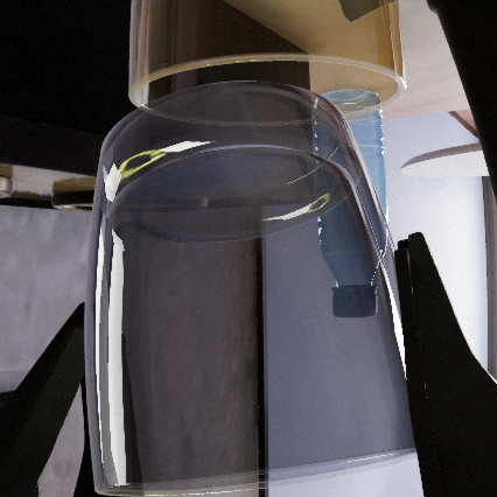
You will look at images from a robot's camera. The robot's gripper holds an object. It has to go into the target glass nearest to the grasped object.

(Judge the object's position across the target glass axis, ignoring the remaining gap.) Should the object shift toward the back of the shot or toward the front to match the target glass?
Toward the back
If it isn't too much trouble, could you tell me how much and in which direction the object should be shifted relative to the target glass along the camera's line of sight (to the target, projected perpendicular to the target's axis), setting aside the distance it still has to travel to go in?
3 mm away from the camera
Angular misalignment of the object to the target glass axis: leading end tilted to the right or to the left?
Left
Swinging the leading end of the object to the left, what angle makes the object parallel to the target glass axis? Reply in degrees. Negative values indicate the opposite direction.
-6.2
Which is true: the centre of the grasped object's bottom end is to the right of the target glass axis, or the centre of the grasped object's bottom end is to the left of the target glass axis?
Left
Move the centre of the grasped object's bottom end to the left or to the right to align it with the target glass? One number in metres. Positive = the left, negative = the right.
-0.011
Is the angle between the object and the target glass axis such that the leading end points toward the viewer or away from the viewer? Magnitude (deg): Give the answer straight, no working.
19.9° away
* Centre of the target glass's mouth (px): [267, 99]
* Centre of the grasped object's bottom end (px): [225, 149]
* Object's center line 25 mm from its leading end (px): [237, 243]
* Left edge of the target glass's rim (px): [137, 103]
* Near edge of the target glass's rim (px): [272, 61]
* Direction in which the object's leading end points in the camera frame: [-0.11, -0.84, 0.52]
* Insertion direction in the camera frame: [-0.02, -0.98, 0.20]
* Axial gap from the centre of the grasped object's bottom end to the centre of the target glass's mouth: 0.013 m
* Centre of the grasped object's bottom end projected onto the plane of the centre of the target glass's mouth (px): [224, 98]
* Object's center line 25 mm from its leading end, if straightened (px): [227, 249]
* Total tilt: 20.8°
